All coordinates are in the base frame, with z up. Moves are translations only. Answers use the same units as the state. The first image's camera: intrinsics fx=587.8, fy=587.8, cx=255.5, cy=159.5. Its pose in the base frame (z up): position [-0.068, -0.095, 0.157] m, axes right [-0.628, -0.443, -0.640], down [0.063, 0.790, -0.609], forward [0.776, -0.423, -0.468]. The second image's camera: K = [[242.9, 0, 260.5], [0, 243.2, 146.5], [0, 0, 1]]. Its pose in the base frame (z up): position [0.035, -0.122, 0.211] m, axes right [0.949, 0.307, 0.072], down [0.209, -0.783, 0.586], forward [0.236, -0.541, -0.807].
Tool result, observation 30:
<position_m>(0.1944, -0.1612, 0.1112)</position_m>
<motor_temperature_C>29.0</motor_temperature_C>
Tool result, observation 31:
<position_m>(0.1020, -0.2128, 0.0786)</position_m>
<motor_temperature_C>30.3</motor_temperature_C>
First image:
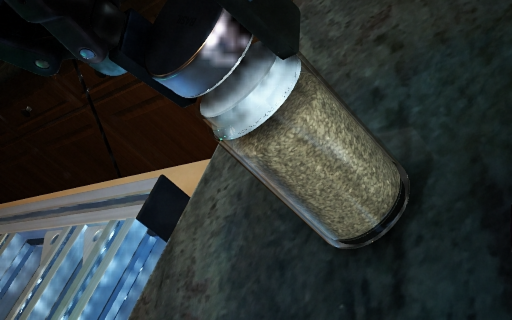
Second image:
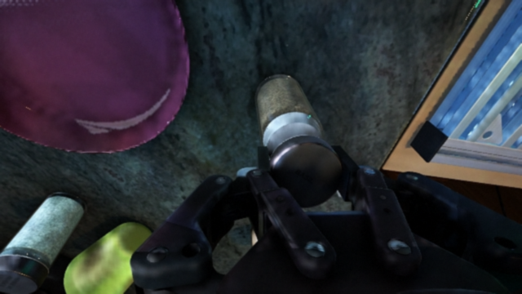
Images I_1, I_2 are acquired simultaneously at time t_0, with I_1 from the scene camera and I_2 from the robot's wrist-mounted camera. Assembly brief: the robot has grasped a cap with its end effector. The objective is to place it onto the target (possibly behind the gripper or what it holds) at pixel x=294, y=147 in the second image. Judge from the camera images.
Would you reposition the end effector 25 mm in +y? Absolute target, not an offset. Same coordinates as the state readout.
(0.1020, -0.1878, 0.0786)
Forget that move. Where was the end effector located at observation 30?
(0.1944, -0.1612, 0.1112)
